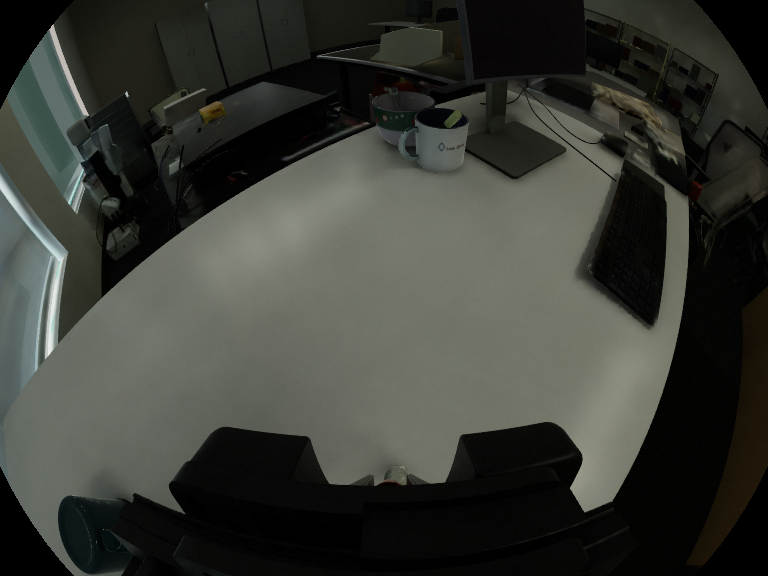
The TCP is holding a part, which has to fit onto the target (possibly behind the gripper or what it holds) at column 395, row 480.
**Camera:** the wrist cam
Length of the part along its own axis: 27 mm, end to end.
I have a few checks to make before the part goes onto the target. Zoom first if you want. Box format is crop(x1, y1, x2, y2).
crop(350, 450, 450, 550)
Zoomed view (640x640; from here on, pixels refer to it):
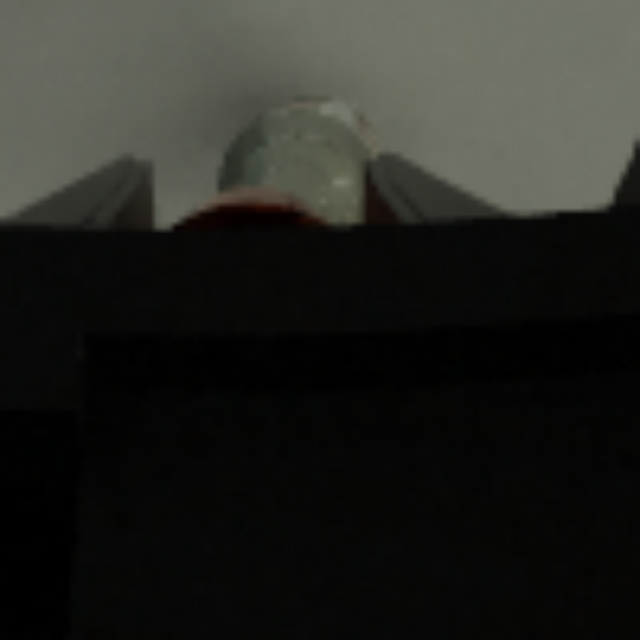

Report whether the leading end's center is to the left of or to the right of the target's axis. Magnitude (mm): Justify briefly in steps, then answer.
Leading end at (258, 264), target at (293, 195)
Gap along the axis ≈ 22.9 mm
Pushed straight on, it lands at (263, 242)
Its miss has a component of 29.9 px left
Scale that way ≈ 10.28 px/mm
Offset = 29.9 / 10.28 = 2.9 mm
=> Left, 2.9 mm

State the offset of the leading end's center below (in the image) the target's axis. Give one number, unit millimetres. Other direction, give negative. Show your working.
Leading end at (258, 264), target at (293, 195)
Gap along the axis ≈ 22.9 mm
Pushed straight on, it lands at (263, 242)
Its miss has a component of 46.6 px toward the bottom of the picture
Scale that way ≈ 9.5 px/mm
Offset = 46.6 / 9.5 = 4.9 mm
=> +4.9
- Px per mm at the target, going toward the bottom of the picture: 9.5
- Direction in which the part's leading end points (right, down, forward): [0.08, 0.46, 0.88]
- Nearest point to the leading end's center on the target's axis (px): (292, 211)
